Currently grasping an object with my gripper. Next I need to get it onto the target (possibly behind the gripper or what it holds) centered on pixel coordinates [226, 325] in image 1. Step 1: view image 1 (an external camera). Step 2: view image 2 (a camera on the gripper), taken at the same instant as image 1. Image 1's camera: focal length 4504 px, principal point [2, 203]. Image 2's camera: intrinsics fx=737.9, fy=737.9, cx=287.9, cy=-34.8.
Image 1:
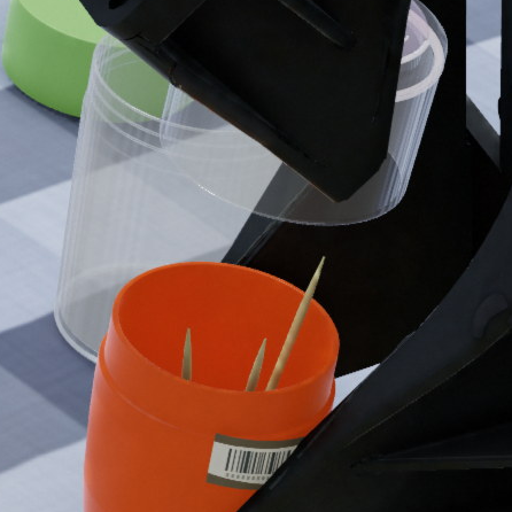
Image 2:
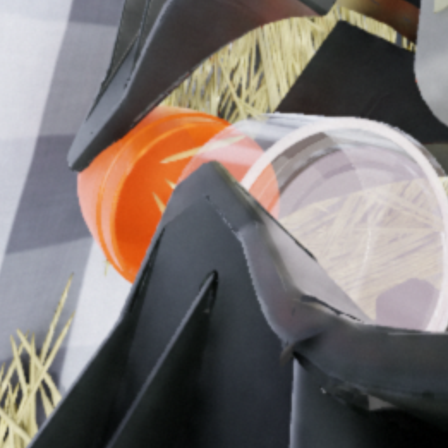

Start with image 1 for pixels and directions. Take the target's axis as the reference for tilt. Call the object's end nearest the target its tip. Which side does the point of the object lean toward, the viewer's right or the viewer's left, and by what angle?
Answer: The viewer's left, 3.3°
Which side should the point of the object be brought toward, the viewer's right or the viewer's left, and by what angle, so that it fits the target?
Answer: The viewer's right, 3.3°
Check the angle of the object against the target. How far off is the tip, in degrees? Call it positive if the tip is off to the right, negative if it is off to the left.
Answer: -3.3°
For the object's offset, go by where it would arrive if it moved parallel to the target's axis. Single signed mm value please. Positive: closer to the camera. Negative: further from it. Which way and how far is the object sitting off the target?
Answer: -2.8
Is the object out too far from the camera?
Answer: Yes
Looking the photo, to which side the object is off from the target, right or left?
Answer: Right
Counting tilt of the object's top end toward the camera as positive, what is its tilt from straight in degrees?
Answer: -2.4°
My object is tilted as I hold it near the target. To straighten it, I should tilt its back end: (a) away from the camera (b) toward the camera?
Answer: b
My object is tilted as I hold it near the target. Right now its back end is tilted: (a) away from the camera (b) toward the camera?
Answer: a
